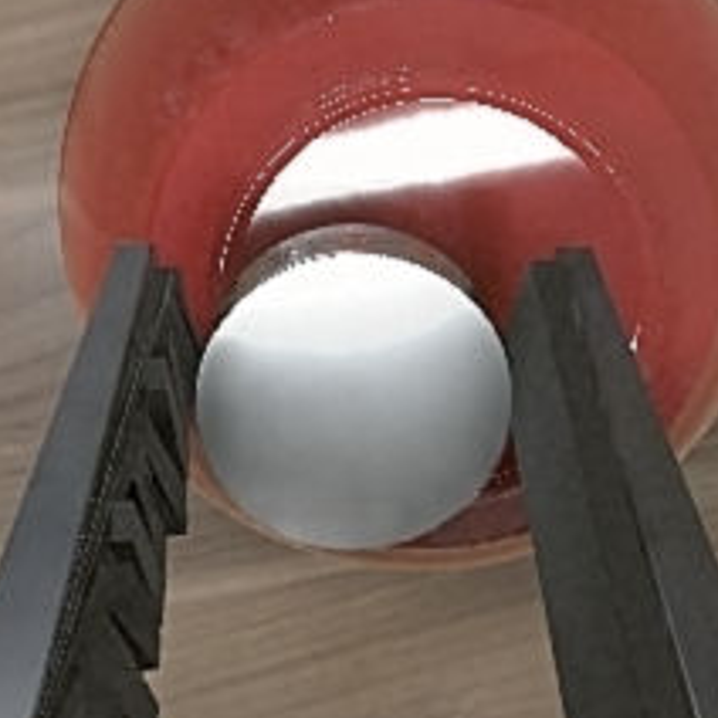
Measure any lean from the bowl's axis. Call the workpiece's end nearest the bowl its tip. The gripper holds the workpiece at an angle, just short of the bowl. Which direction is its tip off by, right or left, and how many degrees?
Left, 4 degrees

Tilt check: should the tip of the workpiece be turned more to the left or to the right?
right

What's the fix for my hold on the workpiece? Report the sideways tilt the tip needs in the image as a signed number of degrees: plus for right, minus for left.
4°

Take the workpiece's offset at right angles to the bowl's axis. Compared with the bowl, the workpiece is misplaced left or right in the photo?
Left

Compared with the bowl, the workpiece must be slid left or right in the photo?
Right

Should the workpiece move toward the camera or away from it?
toward

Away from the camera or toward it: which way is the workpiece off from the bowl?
away

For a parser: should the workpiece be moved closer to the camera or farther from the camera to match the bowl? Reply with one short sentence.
It should be moved closer to the camera.
